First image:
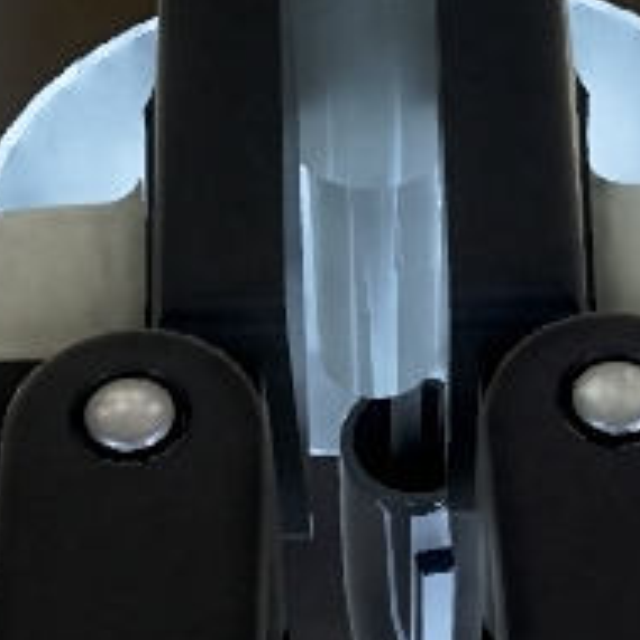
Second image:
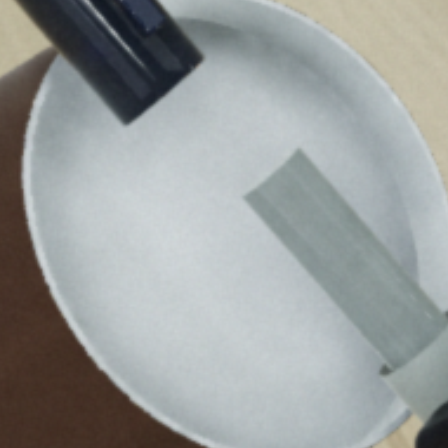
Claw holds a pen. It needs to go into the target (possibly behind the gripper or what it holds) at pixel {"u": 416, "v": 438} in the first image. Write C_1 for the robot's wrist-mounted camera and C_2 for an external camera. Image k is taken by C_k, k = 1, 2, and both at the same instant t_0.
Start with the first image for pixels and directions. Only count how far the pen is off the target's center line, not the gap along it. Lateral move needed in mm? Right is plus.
2.9 mm

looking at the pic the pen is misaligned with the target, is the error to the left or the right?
to the left

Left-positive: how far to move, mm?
-2.9 mm

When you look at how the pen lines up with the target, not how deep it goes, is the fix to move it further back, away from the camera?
Yes
